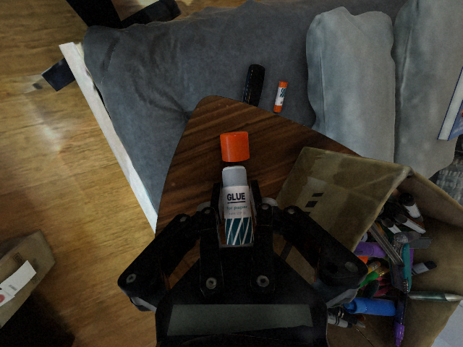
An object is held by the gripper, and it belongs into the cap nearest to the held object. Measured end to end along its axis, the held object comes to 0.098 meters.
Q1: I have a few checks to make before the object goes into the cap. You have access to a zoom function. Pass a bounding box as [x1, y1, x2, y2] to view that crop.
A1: [150, 100, 290, 240]
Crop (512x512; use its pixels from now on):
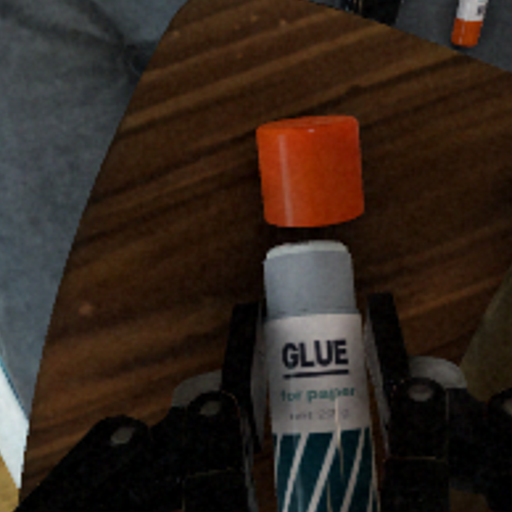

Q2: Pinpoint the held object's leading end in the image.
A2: [306, 247]

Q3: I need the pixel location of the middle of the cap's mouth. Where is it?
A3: [314, 214]

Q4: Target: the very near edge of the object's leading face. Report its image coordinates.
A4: [305, 240]

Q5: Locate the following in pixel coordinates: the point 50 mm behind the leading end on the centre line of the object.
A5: [322, 431]

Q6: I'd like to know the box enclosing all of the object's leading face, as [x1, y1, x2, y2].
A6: [266, 239, 346, 255]

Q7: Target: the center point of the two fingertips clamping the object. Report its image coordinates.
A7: [313, 324]

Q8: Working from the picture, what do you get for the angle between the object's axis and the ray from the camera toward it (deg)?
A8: 79.6 degrees

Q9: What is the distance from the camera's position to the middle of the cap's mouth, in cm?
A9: 18.4 cm

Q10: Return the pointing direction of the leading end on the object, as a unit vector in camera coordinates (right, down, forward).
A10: [-0.08, -0.99, 0.15]

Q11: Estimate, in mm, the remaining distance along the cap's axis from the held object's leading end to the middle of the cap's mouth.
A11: 9.2 mm

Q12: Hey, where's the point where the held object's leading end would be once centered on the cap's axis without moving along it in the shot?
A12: [317, 246]

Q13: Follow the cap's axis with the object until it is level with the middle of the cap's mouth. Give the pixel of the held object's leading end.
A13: [303, 215]

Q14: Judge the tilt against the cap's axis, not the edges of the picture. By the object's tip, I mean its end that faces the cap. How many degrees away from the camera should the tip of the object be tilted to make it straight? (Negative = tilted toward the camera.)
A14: -26.4°

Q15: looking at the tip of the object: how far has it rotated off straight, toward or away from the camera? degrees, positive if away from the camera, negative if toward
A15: +26.4°

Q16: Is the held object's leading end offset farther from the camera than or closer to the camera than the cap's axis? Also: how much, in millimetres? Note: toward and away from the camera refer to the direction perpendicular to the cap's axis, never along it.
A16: Unclear from this view: somewhere between 8.0 mm closer and 5.0 mm farther. I'd look again from closer, or from another side.
